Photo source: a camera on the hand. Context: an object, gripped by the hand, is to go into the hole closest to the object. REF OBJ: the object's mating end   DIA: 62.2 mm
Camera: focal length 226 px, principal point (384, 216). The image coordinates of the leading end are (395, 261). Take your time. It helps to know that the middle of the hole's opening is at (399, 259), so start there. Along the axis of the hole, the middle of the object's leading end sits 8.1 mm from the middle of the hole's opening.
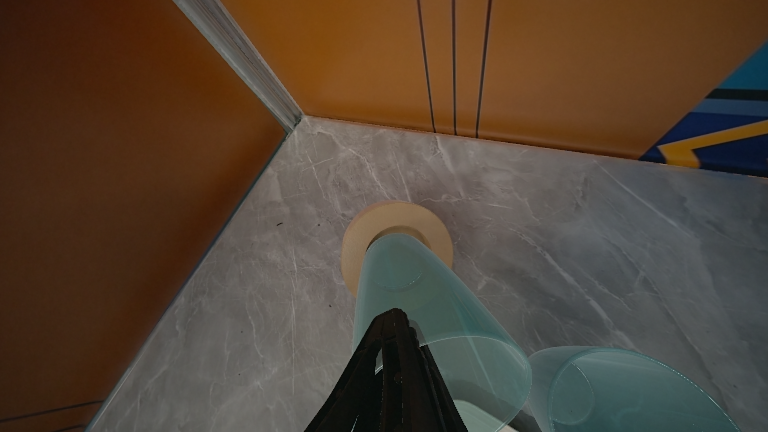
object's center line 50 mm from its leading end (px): (408, 299)
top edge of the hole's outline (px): (399, 225)
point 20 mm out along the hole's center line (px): (404, 267)
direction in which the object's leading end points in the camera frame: [-0.14, -0.35, 0.93]
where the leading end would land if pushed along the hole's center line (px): (393, 258)
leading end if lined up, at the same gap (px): (401, 262)
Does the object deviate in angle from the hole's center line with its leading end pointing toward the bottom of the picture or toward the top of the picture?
up
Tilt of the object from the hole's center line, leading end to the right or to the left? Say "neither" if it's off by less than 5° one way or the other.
neither
